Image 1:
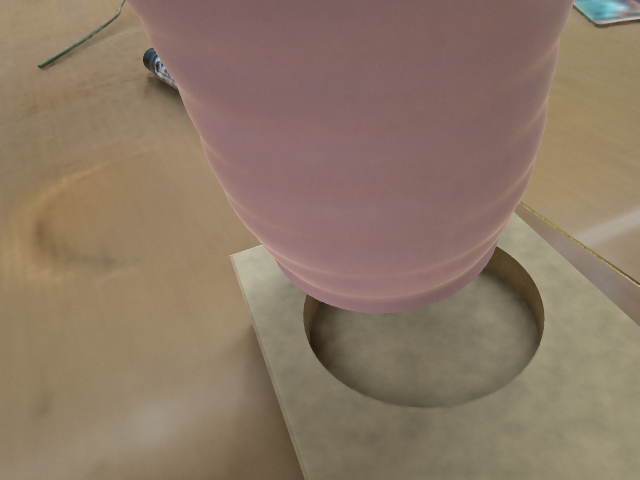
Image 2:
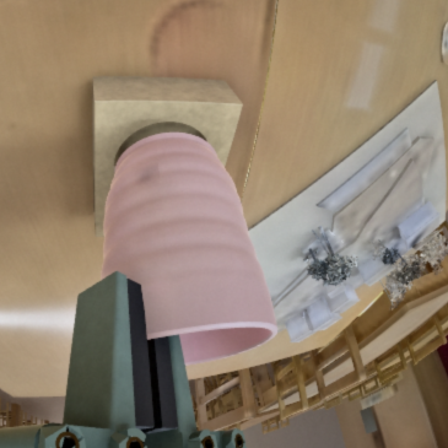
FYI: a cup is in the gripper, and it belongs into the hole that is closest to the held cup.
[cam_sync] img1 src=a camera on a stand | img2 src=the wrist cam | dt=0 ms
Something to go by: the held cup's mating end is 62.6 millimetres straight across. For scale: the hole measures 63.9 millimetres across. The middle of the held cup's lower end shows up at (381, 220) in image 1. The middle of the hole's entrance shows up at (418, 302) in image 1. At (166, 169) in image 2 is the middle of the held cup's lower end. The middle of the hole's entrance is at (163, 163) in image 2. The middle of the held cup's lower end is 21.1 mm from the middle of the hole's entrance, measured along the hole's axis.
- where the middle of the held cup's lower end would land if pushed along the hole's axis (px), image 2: (160, 147)
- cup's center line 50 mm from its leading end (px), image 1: (369, 47)
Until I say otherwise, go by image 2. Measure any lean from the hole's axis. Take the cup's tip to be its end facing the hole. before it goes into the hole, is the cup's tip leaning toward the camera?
yes
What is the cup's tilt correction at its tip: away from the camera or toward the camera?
The tip needs 7° away from the camera.
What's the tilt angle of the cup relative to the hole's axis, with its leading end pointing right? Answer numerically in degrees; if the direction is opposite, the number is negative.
5
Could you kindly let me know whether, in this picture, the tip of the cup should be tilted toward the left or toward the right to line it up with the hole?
The tip should be tilted toward the left.
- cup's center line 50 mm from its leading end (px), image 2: (180, 245)
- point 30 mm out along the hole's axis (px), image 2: (172, 196)
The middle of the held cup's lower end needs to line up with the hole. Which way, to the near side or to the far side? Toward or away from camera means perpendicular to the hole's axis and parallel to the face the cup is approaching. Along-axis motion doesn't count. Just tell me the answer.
far side
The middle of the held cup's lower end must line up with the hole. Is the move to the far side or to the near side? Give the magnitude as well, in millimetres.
far side, 13.6 mm
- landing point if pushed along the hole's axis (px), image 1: (385, 276)
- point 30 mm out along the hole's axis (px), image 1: (415, 218)
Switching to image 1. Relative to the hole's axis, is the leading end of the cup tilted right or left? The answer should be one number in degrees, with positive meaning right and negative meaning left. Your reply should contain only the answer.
-1
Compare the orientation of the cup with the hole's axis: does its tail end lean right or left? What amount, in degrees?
right, 1°
